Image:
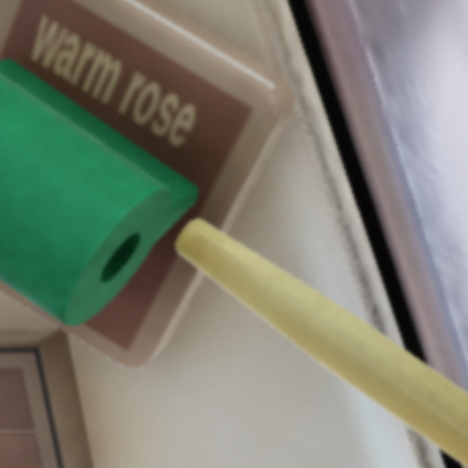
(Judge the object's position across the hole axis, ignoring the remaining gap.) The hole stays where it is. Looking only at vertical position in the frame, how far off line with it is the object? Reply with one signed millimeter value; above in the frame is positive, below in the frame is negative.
+10 mm
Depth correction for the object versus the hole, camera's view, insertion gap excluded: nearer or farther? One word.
nearer
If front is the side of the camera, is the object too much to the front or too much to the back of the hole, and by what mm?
Too much to the back, 4 mm.
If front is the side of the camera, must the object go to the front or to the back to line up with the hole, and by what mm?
To the front, 4 mm.
